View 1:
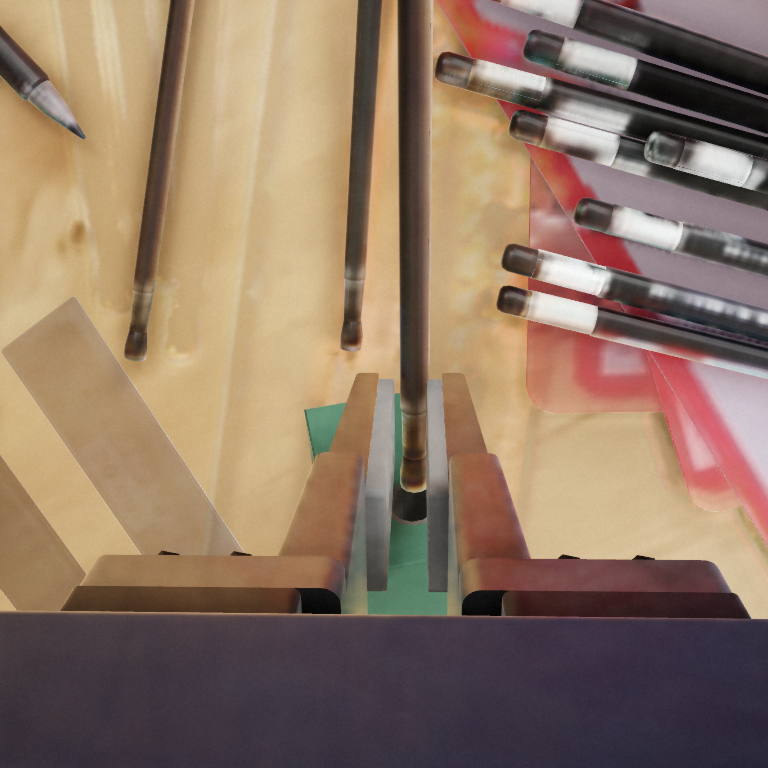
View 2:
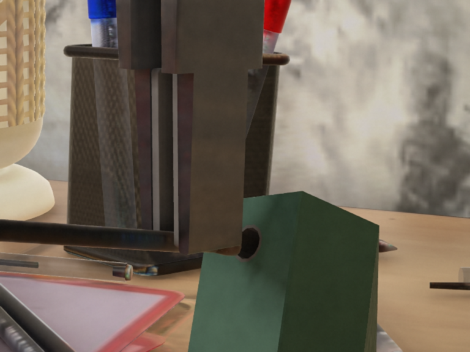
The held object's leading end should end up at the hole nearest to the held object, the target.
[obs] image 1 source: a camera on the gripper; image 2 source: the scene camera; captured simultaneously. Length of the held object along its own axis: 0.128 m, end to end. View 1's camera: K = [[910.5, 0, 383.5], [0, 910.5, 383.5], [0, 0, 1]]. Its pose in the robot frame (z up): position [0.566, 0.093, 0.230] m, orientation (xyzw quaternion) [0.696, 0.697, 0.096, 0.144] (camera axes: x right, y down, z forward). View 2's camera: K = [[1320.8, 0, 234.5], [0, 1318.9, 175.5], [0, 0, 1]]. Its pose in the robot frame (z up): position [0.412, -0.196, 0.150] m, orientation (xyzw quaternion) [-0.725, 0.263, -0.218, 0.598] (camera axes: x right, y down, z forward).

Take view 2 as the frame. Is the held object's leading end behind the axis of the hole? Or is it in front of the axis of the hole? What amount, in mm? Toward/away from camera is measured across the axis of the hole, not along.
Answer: behind, 0.3 mm
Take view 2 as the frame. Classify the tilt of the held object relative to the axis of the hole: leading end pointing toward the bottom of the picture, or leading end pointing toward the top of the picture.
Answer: up
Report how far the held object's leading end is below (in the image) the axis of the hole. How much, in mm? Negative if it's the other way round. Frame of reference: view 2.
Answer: +2.0
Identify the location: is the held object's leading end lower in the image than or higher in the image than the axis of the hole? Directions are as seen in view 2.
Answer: lower
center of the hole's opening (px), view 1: (412, 503)
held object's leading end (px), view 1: (414, 483)
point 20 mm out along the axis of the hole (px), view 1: (410, 439)
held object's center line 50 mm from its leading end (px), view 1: (415, 262)
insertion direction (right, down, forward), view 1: [0.04, 0.71, 0.70]
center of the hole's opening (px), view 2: (247, 243)
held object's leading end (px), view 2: (234, 245)
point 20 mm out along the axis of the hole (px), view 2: (198, 223)
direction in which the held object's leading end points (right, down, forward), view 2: [0.76, 0.08, 0.65]
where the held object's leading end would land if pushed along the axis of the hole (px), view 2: (244, 249)
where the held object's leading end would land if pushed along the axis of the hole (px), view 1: (414, 495)
